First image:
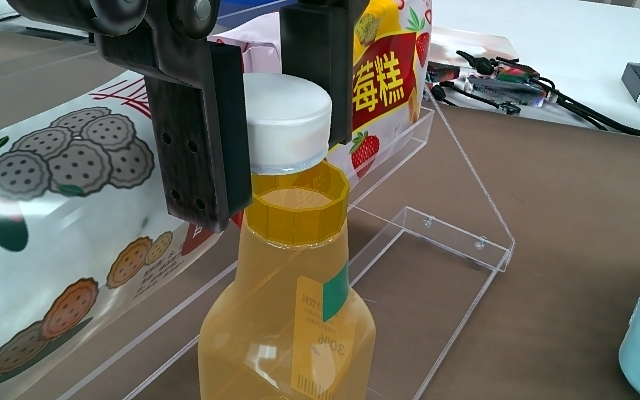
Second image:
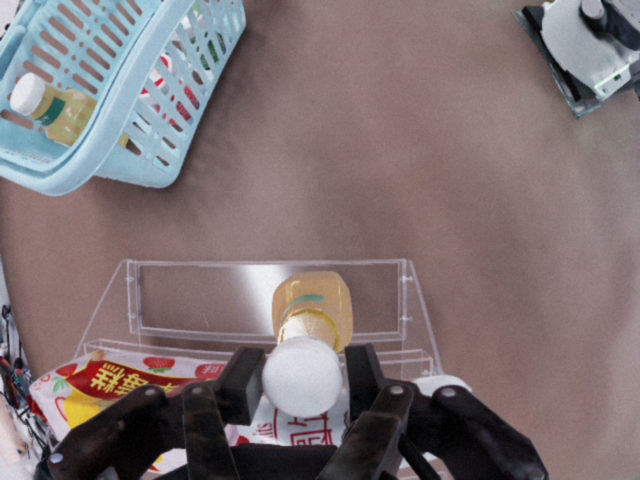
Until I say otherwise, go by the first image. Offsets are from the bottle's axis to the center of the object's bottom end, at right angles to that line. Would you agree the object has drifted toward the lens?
No
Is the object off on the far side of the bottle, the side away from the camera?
Yes
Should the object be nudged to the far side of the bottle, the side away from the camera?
No
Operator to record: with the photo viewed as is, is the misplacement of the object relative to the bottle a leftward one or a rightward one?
Leftward
